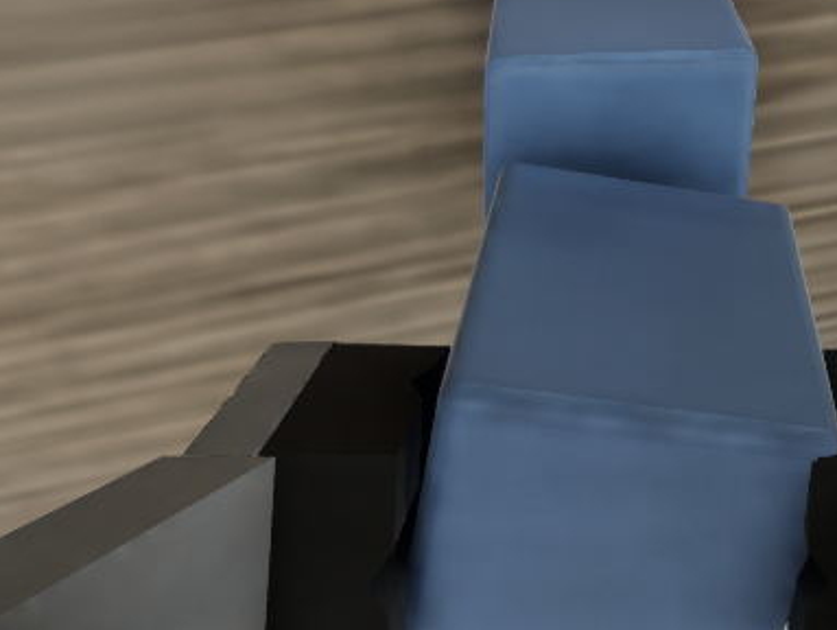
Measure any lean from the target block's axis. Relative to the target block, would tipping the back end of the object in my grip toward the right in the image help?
Yes
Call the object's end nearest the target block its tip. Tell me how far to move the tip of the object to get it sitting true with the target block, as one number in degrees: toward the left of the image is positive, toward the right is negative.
7°
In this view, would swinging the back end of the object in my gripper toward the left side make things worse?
Yes
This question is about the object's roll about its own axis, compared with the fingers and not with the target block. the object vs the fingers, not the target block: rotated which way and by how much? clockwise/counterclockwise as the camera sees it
clockwise, 9°
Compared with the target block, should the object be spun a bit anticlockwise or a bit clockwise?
anticlockwise
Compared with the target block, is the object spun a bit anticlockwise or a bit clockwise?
clockwise
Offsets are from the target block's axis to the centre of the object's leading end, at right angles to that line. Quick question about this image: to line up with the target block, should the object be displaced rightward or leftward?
It should be displaced rightward.
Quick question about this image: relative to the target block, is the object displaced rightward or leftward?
It's displaced leftward.
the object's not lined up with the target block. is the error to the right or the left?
to the left
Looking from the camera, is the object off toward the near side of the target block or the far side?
Far side
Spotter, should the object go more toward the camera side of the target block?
Yes
